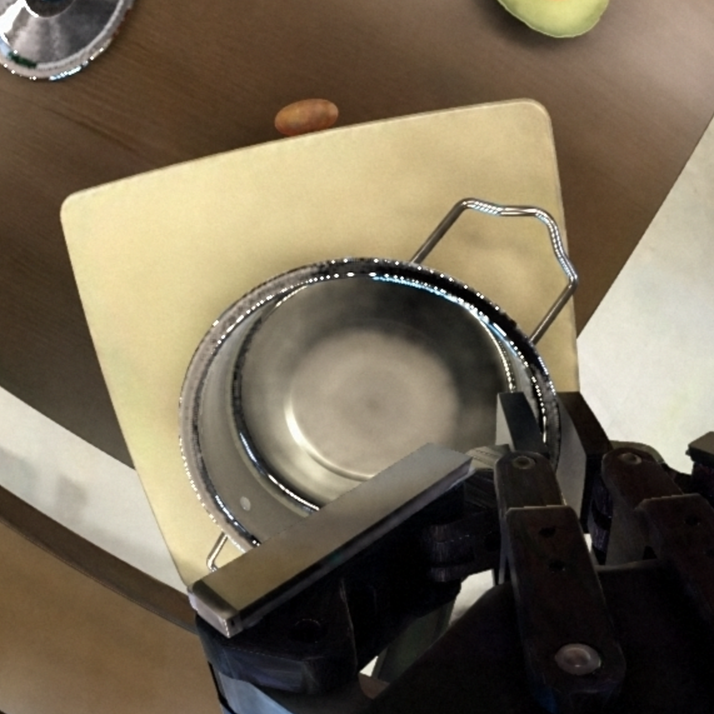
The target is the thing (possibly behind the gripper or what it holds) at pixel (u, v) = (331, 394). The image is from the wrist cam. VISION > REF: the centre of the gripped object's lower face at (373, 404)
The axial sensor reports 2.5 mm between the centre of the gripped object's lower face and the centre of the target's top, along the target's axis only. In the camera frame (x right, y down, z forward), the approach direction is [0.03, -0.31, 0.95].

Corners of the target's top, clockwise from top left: (52, 201), (549, 97), (588, 553), (186, 595)
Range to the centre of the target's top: 18.6 cm
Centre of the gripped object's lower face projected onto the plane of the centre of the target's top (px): (373, 401)
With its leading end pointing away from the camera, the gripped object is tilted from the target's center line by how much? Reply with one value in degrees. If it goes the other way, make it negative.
0
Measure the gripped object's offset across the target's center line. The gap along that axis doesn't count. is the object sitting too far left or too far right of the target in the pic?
too far right
